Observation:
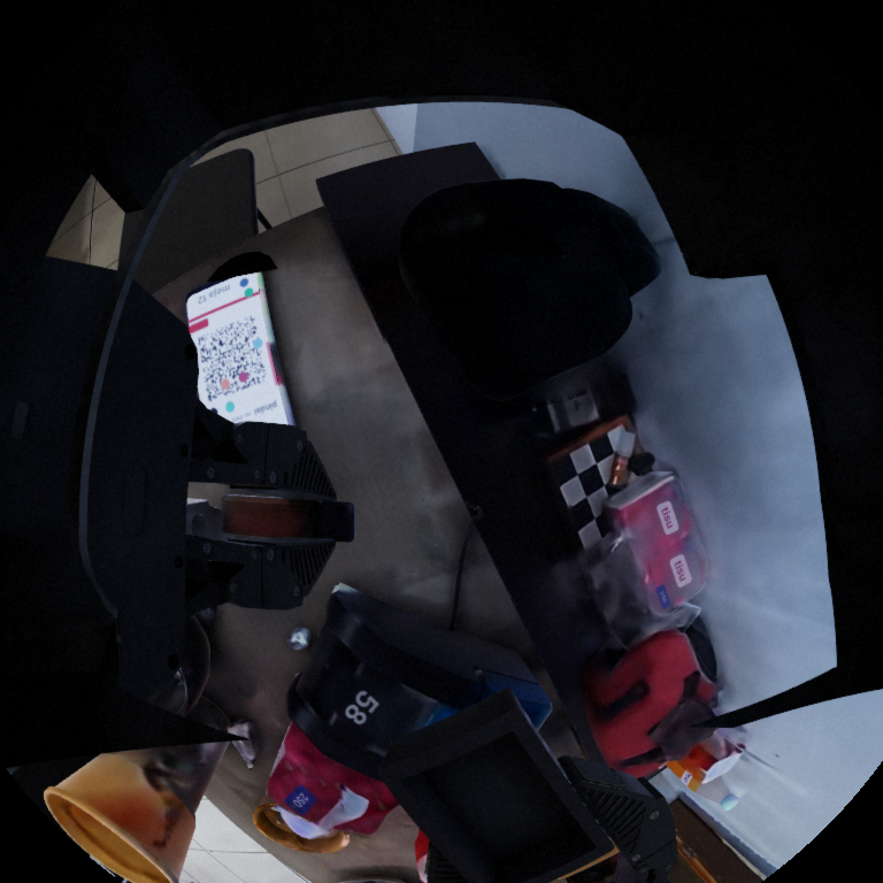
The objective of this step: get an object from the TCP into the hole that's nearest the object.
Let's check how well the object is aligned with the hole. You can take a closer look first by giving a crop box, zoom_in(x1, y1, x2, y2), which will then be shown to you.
zoom_in(150, 410, 380, 640)
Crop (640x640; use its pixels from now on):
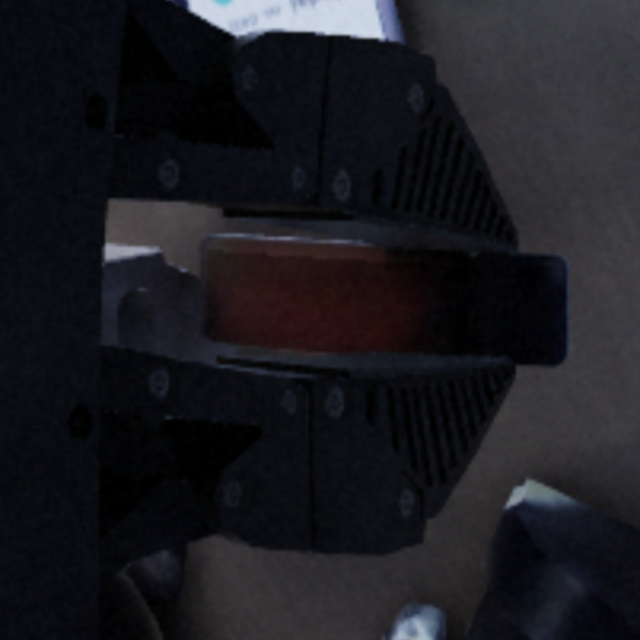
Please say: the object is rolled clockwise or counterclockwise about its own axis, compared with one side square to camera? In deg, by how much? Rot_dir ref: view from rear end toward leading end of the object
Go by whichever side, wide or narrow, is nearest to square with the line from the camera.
counterclockwise, 8 degrees
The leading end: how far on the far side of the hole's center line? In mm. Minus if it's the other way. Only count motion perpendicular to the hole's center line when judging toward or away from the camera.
18.1
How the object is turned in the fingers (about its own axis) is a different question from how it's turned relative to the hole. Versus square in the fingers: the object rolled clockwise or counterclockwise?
counterclockwise
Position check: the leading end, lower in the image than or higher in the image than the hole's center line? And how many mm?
higher, 16.8 mm
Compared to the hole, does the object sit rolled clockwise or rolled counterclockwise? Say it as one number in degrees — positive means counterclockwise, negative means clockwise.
-1
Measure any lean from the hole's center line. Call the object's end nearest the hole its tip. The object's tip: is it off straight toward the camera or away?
Away, by 3°.
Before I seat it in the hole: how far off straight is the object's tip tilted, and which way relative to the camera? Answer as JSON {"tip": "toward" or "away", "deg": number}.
{"tip": "away", "deg": 3}
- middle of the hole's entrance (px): (138, 360)
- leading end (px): (205, 287)
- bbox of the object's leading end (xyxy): [195, 234, 216, 339]
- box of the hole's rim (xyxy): [117, 287, 158, 433]
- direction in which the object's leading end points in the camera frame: [-1.00, -0.02, -0.07]
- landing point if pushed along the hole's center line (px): (181, 284)
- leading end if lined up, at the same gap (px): (163, 363)
